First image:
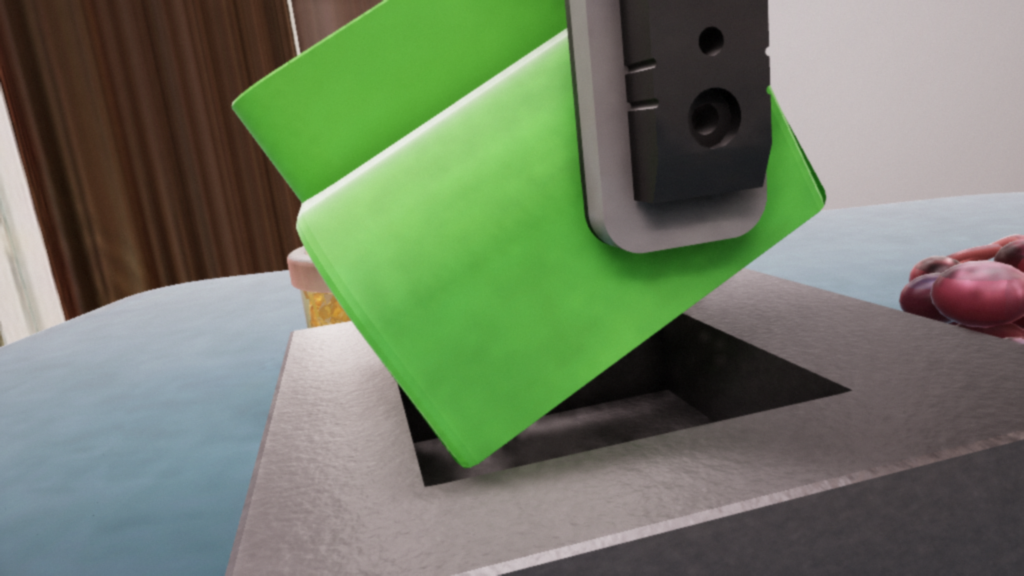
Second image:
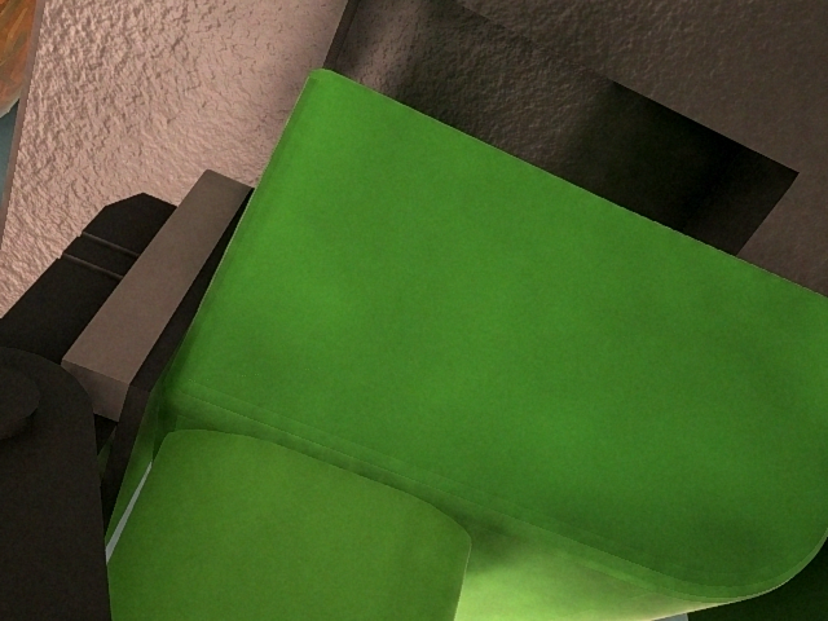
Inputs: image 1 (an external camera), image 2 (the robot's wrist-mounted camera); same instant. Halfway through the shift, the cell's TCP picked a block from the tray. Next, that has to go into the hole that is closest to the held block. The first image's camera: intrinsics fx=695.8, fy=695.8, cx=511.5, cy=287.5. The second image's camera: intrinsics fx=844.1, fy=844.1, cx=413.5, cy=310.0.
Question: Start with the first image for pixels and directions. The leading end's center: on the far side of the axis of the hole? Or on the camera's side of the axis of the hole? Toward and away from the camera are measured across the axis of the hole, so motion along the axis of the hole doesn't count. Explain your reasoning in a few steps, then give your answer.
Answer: The first image: leading end at [574, 289], hole at [578, 368]
The second image: leading end at [483, 314], hole at [480, 261]
Let g be the gap along the axis, d the offset away from the first image's camera, and s the offset to the right in the first image
s ≈ 0.9 mm
In the first image it looks 14.1 mm out along the axis: 0.94 g + 0.33 d = 14.1
In the second image it looks 1.0 mm across the axis (right is positive): -0.78 d + 0.63 s = 1.0
Solving: g = 15.2 mm, d = -0.6 mm
Final answer: camera's side
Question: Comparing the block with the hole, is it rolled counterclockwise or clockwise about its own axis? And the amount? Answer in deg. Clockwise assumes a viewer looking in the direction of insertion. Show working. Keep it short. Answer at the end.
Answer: Across its leading end, its midline runs from [429, 393] to [712, 190]
Matched to the hole, that would run from [428, 392] to [713, 190]
So it's rolled about 1° counterclockwise
Final answer: 1° counterclockwise
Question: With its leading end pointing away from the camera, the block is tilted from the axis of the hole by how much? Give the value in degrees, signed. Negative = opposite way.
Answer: +10
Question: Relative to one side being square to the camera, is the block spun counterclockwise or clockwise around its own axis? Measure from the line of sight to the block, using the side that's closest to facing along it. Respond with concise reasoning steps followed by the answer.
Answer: Across its leading end, its midline runs from [429, 393] to [712, 190]
Square to the camera, that would run from [427, 380] to [728, 193]
So it's rolled about 11° counterclockwise
Final answer: counterclockwise
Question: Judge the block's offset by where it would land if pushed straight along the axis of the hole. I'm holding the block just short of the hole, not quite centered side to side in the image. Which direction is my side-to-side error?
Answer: Rightward.
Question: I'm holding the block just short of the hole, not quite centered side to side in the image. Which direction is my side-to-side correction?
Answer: Leftward.
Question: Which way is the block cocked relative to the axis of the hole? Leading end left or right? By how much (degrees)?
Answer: 24° right
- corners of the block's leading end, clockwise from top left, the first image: [407, 344], [637, 181], [831, 203], [465, 474]
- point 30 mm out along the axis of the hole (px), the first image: [561, 206]
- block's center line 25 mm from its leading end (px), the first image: [500, 170]
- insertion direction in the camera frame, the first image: [0.12, 0.97, 0.21]
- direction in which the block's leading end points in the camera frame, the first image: [0.52, 0.79, 0.31]
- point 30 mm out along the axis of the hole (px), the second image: [468, 382]
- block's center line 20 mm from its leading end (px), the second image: [448, 447]
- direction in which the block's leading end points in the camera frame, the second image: [0.26, -0.82, 0.51]
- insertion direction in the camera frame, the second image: [0.11, -0.54, 0.83]
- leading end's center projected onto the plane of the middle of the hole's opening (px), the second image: [487, 260]
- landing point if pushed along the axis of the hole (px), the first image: [582, 369]
